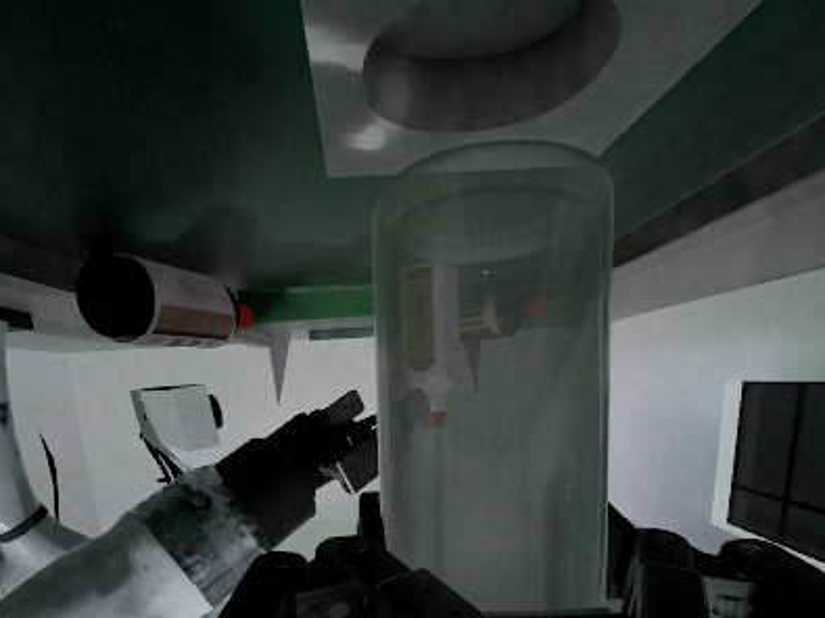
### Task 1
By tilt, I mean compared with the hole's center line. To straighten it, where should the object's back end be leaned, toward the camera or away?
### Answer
It should be leaned away from the camera.
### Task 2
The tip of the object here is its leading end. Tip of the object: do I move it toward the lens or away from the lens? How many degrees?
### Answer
Toward the lens, 7°
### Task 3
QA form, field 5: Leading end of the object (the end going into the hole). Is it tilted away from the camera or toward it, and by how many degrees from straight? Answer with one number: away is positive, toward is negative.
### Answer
7°
